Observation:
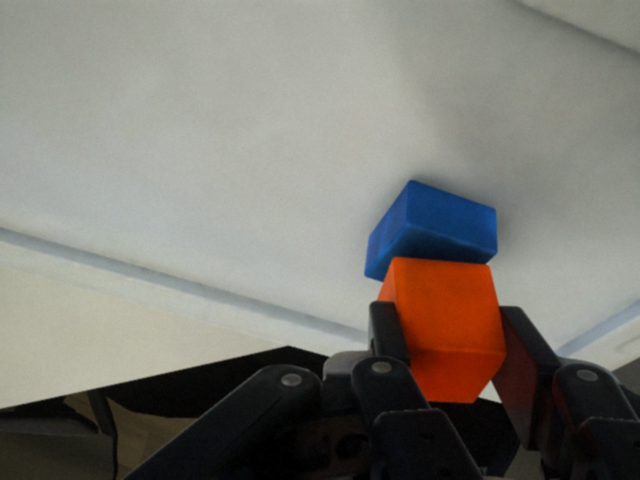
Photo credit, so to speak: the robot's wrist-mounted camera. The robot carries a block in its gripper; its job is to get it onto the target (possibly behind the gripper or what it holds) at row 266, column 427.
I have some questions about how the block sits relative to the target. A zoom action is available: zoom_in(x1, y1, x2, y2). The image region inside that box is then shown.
zoom_in(330, 150, 560, 380)
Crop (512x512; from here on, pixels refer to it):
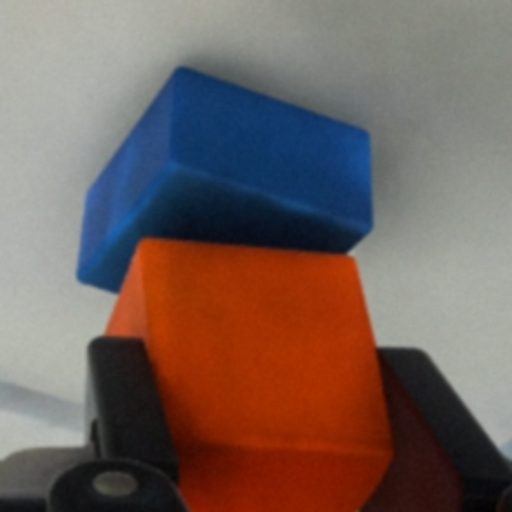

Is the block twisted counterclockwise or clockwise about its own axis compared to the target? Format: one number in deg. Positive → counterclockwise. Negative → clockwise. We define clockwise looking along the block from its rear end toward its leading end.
10.8

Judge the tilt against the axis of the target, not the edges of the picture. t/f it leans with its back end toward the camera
true

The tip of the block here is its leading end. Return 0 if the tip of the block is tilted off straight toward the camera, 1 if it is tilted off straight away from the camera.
1

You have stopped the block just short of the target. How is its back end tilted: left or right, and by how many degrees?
Right, 8.9°

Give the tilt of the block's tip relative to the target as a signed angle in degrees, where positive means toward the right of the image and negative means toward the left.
-8.9°

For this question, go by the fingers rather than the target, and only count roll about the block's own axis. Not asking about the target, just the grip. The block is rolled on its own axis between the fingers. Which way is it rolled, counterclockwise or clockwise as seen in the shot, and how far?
Clockwise, 7.5°

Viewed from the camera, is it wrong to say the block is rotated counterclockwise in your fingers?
Yes

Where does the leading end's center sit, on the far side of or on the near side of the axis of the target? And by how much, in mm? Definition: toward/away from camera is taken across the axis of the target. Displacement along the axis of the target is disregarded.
Far side, 3.2 mm

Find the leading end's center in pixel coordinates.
[217, 309]

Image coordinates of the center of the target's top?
[217, 260]

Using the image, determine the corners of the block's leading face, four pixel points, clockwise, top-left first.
[139, 233], [357, 252], [285, 376], [90, 361]

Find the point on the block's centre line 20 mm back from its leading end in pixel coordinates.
[236, 437]

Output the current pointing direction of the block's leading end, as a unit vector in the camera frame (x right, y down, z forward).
[-0.01, -0.76, 0.65]

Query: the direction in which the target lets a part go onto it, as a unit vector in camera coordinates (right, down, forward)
[0.14, -0.81, 0.58]

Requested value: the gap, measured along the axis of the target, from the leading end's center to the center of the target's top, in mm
6.0 mm

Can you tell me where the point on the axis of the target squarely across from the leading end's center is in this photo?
[216, 297]

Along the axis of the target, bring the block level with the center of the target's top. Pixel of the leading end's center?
[218, 273]

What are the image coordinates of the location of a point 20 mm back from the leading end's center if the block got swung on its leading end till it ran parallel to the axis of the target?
[211, 442]
